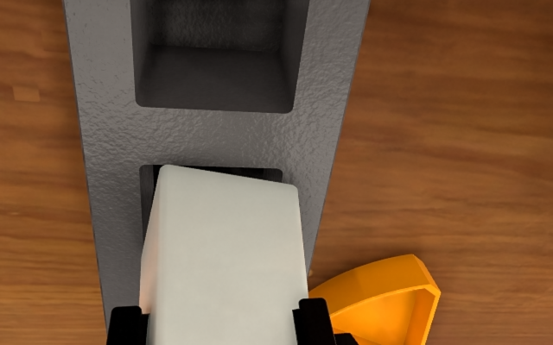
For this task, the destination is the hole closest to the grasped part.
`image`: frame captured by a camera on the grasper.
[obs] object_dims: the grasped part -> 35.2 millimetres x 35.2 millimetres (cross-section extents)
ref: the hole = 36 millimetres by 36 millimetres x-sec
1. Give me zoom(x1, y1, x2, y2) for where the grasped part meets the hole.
zoom(70, 85, 330, 345)
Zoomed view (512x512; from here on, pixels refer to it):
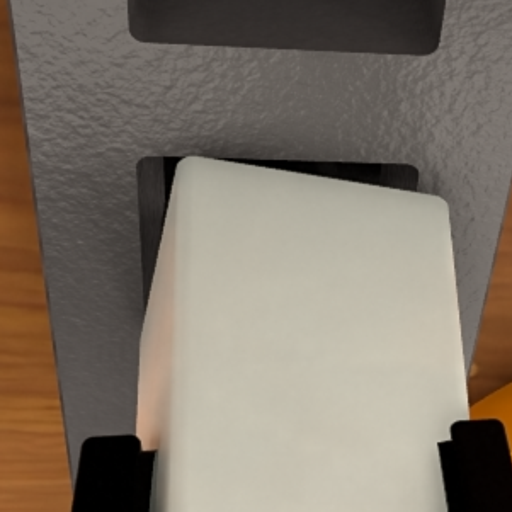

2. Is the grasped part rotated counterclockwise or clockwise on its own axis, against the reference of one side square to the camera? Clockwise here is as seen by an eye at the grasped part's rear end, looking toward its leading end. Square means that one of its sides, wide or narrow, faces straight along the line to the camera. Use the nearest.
Clockwise

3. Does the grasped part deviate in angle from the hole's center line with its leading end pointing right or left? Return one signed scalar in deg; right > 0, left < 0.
-0.5

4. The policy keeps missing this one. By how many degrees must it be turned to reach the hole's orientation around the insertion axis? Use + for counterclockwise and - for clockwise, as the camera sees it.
10.2°

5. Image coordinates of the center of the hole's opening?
(275, 263)

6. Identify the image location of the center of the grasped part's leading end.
(288, 270)

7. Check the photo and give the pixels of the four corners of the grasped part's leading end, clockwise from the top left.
(179, 149), (450, 194), (377, 368), (139, 340)

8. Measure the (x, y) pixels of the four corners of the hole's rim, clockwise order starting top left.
(135, 155), (420, 164), (391, 353), (146, 352)

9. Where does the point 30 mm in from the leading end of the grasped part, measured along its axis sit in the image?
(293, 454)

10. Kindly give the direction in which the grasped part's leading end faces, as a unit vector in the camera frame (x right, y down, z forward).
[-0.10, -0.63, 0.77]

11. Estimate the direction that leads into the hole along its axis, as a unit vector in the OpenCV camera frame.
[-0.10, -0.62, 0.78]

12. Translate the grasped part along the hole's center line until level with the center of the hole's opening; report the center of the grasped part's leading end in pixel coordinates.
(288, 263)
